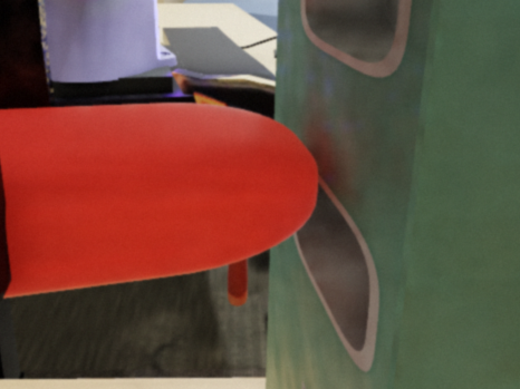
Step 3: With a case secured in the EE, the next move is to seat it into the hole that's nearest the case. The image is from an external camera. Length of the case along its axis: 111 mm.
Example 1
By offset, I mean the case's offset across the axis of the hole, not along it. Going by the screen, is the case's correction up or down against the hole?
The correction is down on the screen.
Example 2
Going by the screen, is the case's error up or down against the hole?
The error is up on the screen.
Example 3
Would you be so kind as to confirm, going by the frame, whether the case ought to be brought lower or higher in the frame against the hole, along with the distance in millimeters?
Lower, 14.1 mm
